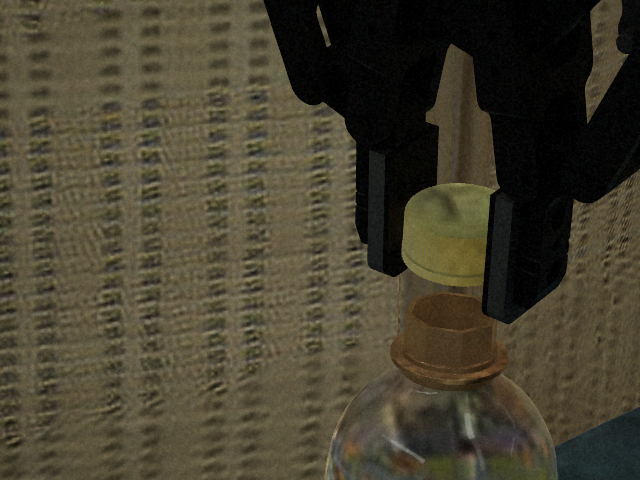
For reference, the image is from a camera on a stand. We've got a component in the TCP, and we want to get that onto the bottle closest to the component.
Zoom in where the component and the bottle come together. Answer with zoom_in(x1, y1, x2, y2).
zoom_in(340, 190, 540, 390)
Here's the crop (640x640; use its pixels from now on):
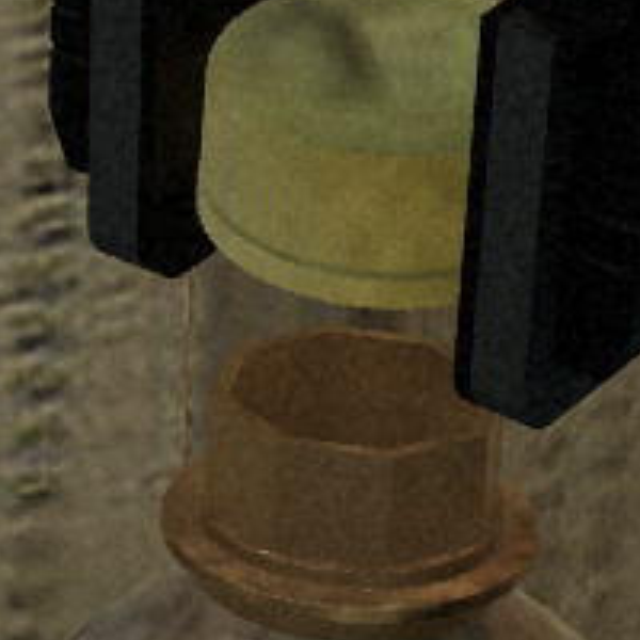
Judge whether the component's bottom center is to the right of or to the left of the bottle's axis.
right
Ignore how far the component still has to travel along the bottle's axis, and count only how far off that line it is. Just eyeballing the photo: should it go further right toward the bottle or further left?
It should go further left.
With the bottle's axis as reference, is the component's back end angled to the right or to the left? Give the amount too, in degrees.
0.7 deg left
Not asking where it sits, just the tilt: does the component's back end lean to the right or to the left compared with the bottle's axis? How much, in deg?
0.7 deg left
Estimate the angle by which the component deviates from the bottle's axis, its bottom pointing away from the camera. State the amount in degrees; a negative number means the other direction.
6.8
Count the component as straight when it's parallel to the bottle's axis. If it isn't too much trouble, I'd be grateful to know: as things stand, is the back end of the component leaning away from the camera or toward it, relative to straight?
Toward
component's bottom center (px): (382, 211)
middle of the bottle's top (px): (358, 389)
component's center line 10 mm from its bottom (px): (389, 106)
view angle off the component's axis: 58.5 deg
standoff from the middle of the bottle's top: 16.3 mm
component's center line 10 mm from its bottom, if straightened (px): (391, 99)
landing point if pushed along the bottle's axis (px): (368, 389)
